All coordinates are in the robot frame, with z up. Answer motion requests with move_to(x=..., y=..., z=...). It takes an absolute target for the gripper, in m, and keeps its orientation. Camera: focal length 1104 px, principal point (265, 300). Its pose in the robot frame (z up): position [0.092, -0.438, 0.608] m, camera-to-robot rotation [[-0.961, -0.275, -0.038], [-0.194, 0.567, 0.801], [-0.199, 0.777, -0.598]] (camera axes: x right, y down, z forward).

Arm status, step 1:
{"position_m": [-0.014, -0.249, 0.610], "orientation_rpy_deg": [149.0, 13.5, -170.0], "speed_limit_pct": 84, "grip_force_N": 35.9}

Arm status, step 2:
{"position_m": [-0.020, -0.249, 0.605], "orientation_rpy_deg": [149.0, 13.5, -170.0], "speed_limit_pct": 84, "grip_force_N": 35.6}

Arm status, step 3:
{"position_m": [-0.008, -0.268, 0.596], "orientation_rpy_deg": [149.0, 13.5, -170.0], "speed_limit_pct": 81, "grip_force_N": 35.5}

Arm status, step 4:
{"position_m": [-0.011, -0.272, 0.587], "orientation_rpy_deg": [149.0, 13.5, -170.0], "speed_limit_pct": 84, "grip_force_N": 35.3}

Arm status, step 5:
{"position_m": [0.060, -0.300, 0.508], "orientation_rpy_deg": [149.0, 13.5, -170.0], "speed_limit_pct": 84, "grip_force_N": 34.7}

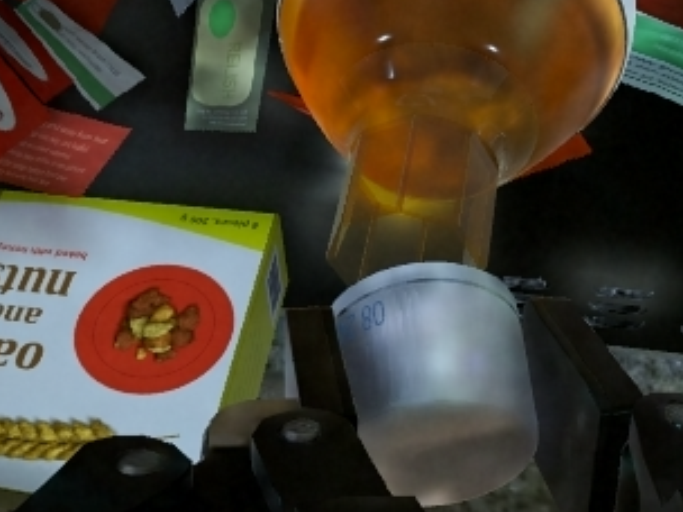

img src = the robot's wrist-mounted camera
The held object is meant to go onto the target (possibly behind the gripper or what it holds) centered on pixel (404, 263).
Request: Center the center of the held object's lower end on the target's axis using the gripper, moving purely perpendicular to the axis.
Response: move_to(x=0.065, y=-0.305, z=0.508)
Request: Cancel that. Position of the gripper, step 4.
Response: [-0.011, -0.272, 0.587]
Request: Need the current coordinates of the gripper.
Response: [0.060, -0.300, 0.508]
